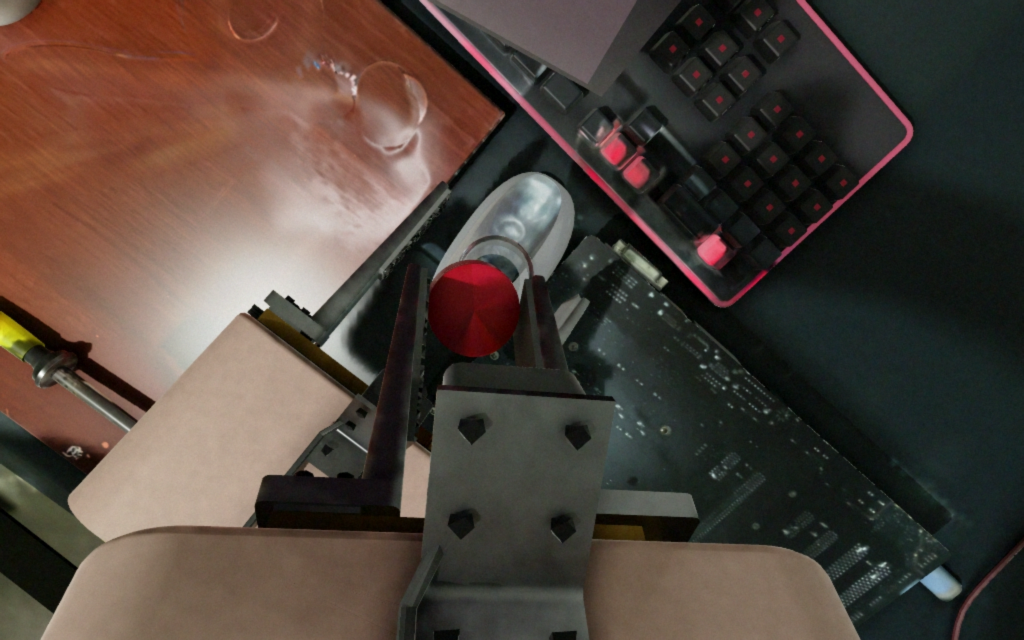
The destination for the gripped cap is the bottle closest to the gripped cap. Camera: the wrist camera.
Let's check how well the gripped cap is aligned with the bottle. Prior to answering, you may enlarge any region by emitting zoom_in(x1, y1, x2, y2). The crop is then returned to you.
zoom_in(400, 180, 590, 370)
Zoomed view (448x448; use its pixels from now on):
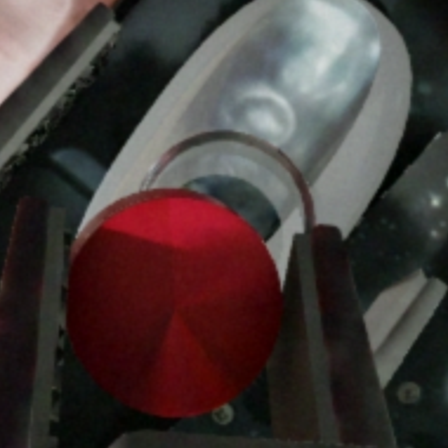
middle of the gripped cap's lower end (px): (167, 292)
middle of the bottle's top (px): (218, 239)
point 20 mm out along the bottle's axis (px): (210, 262)
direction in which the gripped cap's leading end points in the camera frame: [-0.12, -0.14, 0.98]
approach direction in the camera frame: [0.03, -0.21, 0.98]

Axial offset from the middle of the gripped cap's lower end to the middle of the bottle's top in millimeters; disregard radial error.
Hard to tell from nearly end-on: roughly 0 to 10 mm. A side view would help.
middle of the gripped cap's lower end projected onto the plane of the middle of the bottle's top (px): (170, 286)

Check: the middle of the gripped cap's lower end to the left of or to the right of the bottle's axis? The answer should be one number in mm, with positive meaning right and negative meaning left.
-7.1

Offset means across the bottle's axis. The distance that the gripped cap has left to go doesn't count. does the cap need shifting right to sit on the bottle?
yes

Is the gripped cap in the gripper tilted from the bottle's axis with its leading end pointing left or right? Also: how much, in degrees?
8° left

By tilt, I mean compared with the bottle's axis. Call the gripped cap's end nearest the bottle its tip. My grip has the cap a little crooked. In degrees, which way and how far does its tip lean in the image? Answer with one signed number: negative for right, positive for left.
8°

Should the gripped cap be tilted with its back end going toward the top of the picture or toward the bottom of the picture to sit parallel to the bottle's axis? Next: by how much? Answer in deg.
4° down

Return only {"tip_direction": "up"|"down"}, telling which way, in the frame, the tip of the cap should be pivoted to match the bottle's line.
{"tip_direction": "up"}

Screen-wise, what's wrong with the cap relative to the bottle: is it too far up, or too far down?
It's too far down on the screen.
